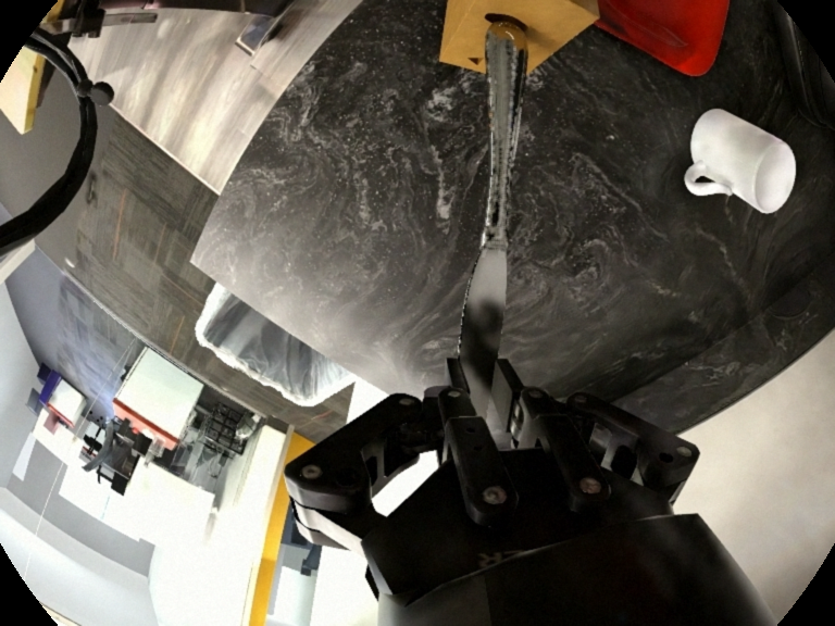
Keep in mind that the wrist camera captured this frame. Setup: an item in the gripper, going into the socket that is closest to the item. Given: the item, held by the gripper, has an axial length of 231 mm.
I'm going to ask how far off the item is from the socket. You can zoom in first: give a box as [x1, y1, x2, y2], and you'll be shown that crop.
[430, 0, 600, 170]
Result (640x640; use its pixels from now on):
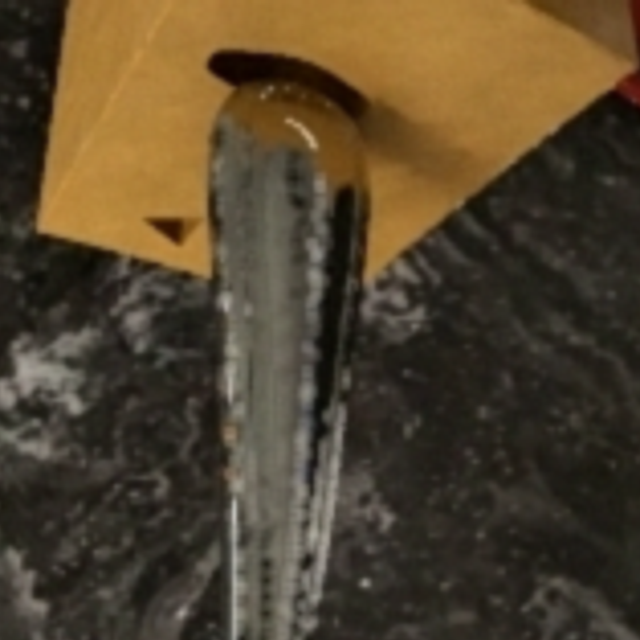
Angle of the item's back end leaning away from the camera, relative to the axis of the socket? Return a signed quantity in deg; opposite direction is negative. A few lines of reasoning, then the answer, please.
If it were straight, the item would be seen about 48° from end-on
It's seen about 55° from end-on
Its back end leans 55 - 48 = 7° farther from the camera, so its leading end points closer to the camera
Answer: 7
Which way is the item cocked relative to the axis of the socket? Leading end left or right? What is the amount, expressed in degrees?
left, 1°
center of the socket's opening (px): [289, 84]
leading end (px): [291, 87]
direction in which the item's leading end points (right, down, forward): [0.07, -0.96, -0.29]
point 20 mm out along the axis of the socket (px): [285, 190]
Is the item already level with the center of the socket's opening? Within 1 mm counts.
yes
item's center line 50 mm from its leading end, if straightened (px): [276, 383]
